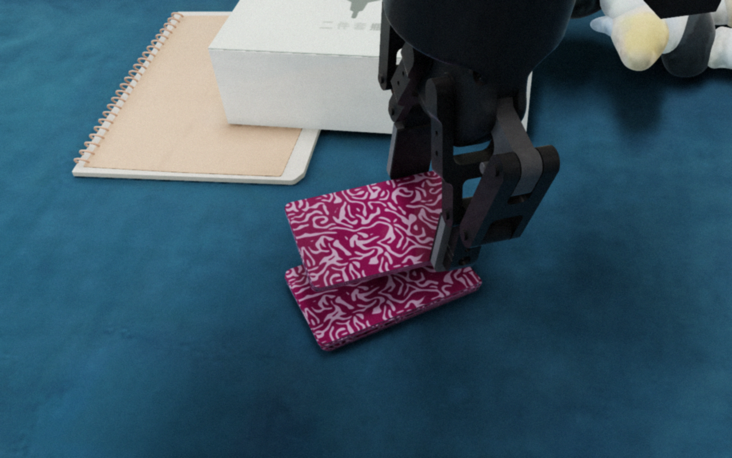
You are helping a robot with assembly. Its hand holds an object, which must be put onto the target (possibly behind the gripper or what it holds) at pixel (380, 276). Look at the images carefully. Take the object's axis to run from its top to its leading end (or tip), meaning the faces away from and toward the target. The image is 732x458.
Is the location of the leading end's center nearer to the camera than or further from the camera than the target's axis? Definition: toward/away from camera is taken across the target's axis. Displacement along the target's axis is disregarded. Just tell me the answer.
further
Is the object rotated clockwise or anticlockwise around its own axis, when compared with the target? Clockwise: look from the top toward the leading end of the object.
clockwise
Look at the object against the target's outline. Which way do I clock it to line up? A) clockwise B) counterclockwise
B
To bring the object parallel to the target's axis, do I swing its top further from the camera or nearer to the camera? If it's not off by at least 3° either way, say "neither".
further
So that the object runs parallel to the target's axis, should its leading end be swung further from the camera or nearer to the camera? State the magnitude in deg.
8° nearer
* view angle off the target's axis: 45°
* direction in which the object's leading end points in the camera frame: [-0.03, 0.64, 0.76]
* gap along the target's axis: 18.6 mm
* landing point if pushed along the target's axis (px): (383, 256)
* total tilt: 11°
